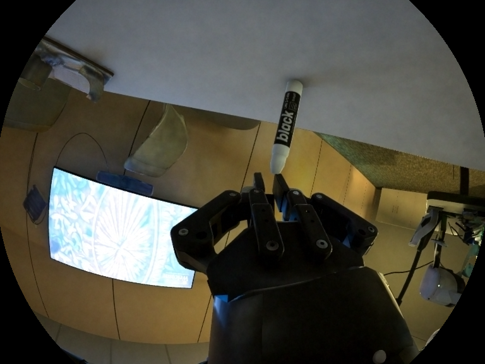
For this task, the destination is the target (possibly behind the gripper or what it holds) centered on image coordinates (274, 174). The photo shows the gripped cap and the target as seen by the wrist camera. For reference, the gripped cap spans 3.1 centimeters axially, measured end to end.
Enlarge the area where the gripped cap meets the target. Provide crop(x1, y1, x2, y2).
crop(210, 130, 310, 230)
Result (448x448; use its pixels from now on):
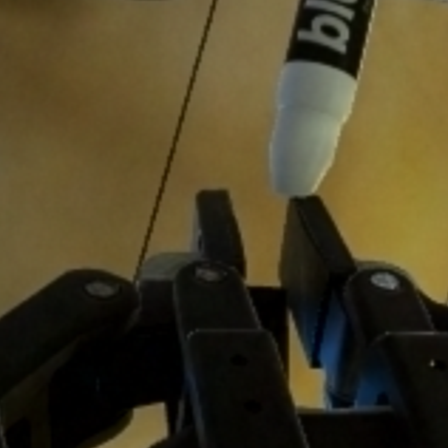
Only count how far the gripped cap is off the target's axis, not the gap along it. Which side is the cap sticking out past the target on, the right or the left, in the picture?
left
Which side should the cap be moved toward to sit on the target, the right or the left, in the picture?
right
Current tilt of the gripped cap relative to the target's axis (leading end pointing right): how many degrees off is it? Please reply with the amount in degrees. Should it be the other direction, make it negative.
-12
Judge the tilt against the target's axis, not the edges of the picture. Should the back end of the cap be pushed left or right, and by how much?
Left, 12°
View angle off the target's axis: 82 degrees
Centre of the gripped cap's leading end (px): x=253, y=286
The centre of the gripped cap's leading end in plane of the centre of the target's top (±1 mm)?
No
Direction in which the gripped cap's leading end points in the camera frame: [0.06, -1.00, 0.04]
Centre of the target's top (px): x=289, y=197
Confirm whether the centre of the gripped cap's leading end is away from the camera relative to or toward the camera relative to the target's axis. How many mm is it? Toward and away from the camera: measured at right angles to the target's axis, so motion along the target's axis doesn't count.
Hard to tell from this view: somewhere between 11.0 mm toward and 8.0 mm away. A closer look or another angle would help.
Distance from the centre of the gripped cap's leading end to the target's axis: 3.1 mm
